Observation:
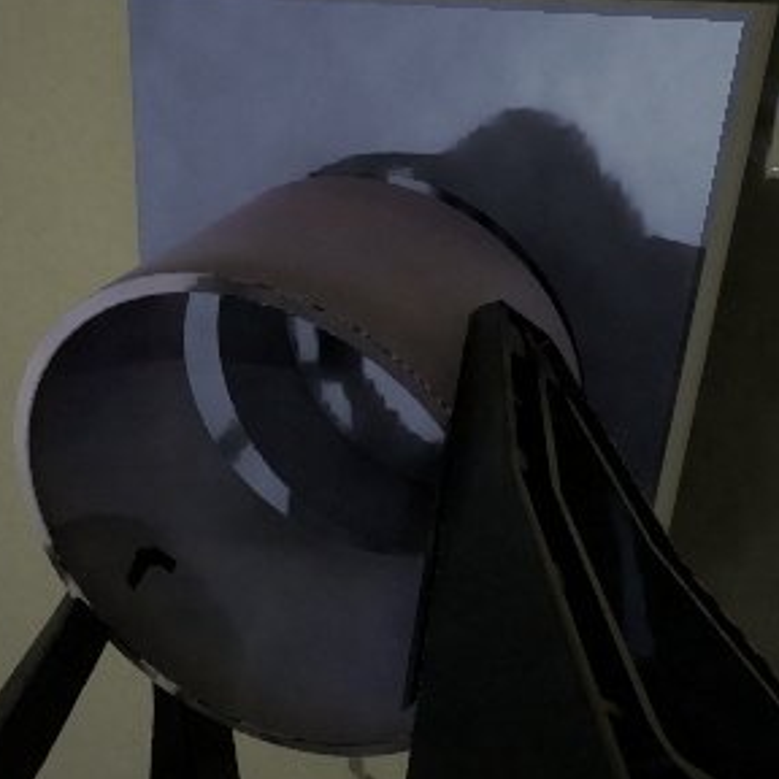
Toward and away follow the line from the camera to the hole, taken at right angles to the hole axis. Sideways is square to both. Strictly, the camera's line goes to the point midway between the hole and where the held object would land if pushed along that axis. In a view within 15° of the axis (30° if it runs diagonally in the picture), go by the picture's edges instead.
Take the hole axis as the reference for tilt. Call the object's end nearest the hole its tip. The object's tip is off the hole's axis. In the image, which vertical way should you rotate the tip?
Down
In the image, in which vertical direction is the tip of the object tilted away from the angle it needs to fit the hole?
Up
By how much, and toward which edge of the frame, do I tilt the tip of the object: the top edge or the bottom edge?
7° toward the bottom edge
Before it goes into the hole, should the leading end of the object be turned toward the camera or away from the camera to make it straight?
toward
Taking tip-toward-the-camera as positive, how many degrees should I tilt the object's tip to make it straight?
2 degrees
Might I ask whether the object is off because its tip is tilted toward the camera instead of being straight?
No
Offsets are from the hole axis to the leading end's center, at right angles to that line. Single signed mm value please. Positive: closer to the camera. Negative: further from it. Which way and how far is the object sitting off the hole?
4.2
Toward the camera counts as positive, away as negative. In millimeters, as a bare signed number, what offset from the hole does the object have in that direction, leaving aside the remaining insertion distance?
4.2
